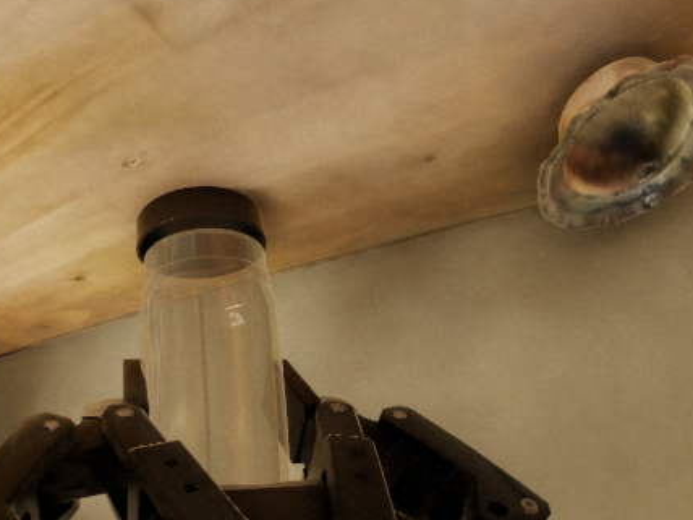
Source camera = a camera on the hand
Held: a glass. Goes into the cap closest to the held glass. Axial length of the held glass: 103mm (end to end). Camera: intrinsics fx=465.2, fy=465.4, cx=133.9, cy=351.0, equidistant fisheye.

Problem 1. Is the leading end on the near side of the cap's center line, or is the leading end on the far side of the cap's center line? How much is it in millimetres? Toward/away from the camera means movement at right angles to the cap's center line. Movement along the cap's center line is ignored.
6.1 mm to the near side

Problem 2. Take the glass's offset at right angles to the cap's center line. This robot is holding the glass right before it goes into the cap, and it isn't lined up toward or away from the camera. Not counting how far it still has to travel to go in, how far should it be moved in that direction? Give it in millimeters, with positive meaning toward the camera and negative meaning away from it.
-6.1 mm

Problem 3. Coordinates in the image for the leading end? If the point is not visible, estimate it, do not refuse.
[204, 260]

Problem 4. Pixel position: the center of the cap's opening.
[201, 250]

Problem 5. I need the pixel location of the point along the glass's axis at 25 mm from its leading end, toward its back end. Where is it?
[208, 323]

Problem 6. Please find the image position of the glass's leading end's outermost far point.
[206, 285]

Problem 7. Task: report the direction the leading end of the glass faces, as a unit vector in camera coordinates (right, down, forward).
[-0.01, -0.96, 0.30]

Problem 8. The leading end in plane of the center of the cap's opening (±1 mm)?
no

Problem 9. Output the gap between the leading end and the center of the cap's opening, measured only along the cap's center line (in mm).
7.7

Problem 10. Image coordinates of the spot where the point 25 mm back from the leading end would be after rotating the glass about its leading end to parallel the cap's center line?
[209, 323]

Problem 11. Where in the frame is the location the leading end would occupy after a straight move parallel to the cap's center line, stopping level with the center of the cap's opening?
[202, 242]
